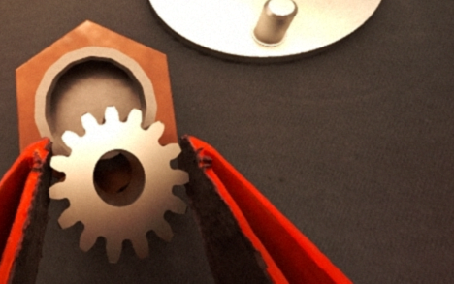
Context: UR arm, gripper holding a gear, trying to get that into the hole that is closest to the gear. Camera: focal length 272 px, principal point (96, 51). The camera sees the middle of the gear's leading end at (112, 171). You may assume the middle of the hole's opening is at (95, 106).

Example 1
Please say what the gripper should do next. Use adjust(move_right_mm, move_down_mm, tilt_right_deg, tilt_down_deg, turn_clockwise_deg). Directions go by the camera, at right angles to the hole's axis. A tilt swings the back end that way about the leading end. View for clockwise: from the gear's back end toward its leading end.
adjust(-6.5, -24.1, 0, 13, 0)
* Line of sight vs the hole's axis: 4°
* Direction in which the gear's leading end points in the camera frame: [-0.02, 0.35, 0.94]
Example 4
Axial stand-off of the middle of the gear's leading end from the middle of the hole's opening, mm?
Can't tell exactly when looking along the axis: about 0 to 9 mm. A look from the side would settle it.
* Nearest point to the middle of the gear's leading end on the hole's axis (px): (95, 107)
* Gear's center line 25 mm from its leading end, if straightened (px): (118, 197)
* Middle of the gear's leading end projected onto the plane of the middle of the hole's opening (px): (111, 166)
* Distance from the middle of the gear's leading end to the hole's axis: 25 mm
